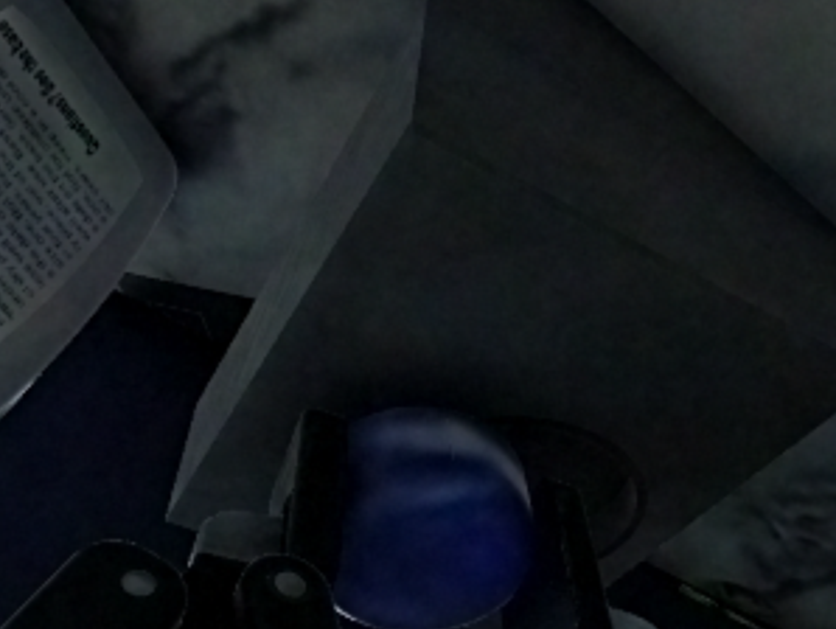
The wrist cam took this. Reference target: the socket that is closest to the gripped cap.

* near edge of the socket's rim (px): (523, 423)
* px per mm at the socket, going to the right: 5.4
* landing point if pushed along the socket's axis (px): (418, 465)
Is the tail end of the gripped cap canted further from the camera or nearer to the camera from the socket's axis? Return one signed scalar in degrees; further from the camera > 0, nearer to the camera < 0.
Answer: -11
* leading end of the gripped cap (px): (415, 494)
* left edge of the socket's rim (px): (394, 498)
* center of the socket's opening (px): (514, 505)
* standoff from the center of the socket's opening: 6.7 mm
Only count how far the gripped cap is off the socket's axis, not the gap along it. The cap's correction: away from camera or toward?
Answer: Away from the camera.
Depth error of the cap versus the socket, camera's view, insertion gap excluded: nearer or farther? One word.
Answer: nearer
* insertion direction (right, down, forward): [0.07, -0.79, 0.61]
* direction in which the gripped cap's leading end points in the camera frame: [-0.02, -0.66, 0.75]
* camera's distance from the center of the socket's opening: 19.7 cm
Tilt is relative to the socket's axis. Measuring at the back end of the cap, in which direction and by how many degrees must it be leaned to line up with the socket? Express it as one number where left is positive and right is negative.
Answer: +5°
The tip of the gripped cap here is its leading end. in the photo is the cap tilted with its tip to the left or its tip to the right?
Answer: left
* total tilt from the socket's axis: 12°
